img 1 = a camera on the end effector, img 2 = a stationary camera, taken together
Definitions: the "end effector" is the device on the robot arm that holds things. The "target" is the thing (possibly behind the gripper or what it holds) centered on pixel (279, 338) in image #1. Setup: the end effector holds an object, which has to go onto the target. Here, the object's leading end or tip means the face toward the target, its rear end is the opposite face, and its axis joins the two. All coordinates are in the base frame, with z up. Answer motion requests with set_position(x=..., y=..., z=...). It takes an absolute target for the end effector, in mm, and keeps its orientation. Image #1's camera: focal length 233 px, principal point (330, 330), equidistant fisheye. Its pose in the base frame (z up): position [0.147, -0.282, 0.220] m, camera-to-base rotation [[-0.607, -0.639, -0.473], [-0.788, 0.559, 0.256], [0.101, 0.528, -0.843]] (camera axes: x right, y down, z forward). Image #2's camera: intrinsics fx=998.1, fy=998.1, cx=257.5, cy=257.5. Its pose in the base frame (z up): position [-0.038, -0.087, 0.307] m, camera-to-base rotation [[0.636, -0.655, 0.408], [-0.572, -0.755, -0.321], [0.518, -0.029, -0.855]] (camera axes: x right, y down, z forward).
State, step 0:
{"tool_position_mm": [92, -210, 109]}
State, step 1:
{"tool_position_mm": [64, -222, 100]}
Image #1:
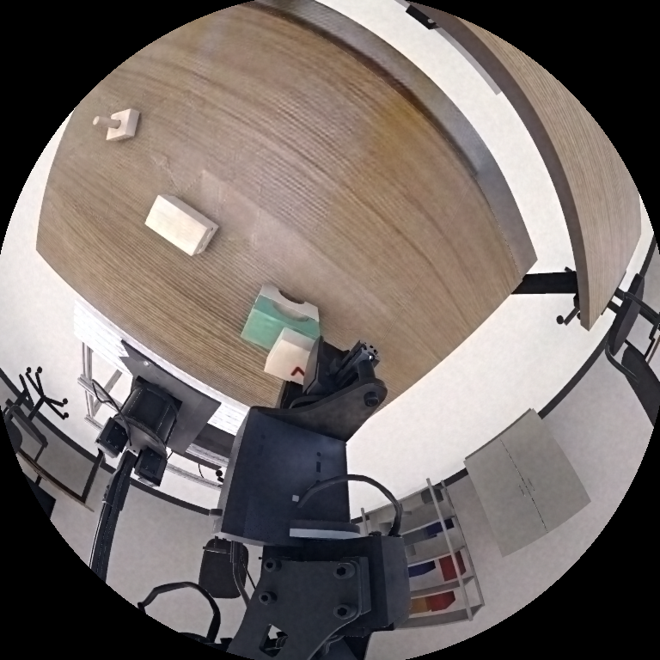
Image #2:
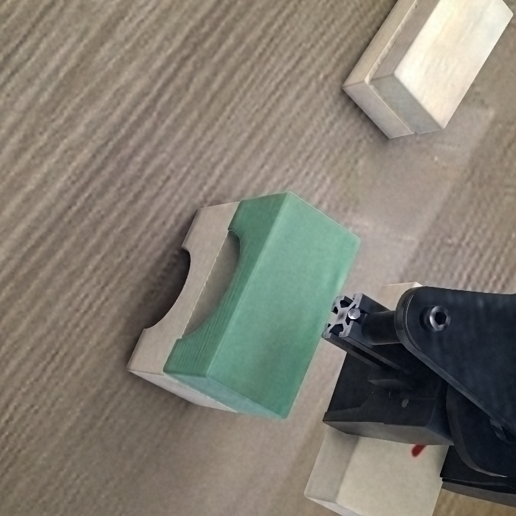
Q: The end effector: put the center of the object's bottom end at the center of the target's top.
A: set_position(x=77, y=-197, z=64)
